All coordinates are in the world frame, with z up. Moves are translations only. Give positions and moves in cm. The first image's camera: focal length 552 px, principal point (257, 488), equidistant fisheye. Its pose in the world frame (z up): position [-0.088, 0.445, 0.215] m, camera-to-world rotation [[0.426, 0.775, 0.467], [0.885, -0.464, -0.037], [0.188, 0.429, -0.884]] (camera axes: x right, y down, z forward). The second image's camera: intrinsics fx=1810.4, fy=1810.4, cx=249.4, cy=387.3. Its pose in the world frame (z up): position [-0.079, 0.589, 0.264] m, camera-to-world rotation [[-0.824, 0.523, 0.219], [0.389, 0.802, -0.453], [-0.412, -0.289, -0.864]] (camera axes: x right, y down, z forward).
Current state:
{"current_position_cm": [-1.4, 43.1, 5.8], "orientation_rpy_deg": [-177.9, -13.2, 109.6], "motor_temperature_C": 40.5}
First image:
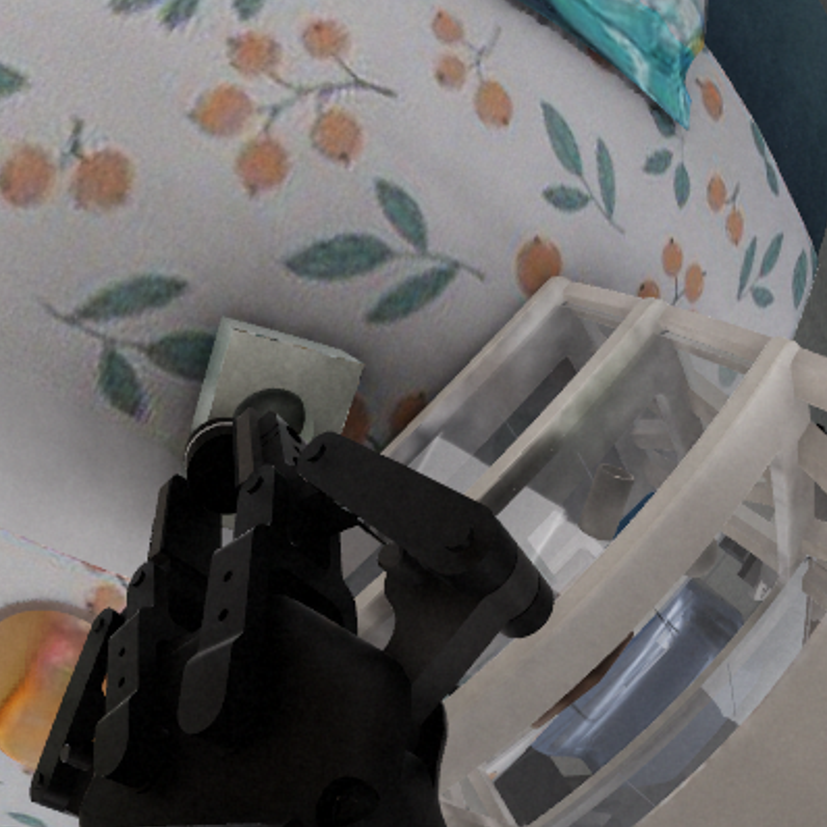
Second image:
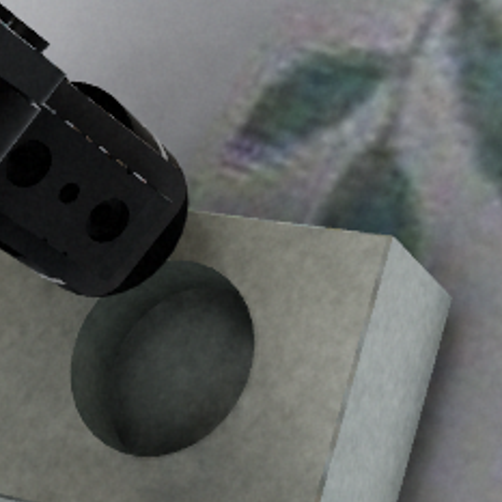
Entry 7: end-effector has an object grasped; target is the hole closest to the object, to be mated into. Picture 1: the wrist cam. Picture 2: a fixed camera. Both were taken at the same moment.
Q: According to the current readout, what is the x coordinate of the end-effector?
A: -1.4
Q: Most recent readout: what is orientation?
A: [-177.9, -13.2, 109.6]
